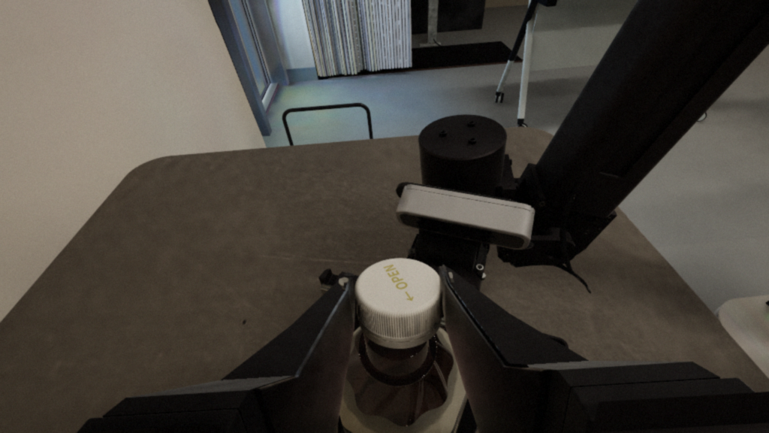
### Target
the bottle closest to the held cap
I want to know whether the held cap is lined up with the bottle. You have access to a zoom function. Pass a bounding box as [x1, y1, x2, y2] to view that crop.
[330, 230, 490, 390]
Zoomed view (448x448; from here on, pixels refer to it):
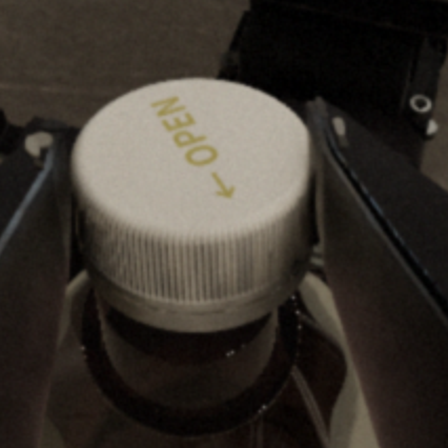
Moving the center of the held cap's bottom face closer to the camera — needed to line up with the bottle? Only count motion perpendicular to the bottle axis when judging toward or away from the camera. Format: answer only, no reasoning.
Yes
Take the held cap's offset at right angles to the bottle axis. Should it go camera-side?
Yes.
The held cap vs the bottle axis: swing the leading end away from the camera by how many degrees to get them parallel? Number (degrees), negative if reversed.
14
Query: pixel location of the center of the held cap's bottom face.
x=196, y=237
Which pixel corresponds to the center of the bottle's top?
x=186, y=272
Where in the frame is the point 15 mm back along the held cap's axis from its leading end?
x=191, y=147
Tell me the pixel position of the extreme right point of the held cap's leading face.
x=312, y=232
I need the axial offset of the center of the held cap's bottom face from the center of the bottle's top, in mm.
5.5 mm
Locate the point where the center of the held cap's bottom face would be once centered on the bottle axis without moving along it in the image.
x=184, y=250
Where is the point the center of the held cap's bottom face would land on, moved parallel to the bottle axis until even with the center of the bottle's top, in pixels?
x=197, y=259
